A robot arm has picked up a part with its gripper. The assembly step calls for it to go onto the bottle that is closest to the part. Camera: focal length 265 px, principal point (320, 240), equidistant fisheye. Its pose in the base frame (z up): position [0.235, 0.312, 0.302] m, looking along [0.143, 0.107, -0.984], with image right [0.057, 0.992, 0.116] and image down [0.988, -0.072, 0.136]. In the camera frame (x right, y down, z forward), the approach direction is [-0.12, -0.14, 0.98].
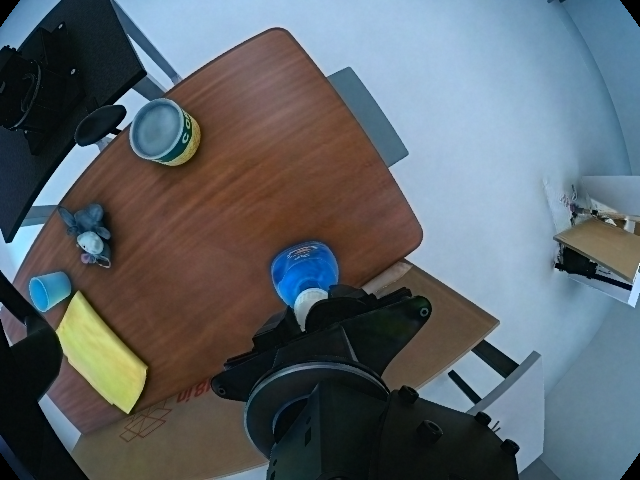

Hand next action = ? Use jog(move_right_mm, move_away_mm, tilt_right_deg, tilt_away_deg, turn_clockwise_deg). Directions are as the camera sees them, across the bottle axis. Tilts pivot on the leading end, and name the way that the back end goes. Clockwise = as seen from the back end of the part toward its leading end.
jog(0.0, 2.9, 4, 12, 0)

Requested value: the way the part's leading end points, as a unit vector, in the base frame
[0.20, 0.10, -0.98]

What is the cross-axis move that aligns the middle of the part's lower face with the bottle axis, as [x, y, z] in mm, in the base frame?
[2.9, 0.5, 0.0]

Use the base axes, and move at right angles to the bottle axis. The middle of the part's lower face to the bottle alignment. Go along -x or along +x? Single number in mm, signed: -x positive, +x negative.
-2.9
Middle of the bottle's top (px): (311, 297)
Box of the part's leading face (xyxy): [294, 287, 334, 325]
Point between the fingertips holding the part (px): (315, 313)
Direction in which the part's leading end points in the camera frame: [0.00, 0.06, 1.00]
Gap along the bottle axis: 26.0 mm
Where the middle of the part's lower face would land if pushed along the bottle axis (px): (311, 293)
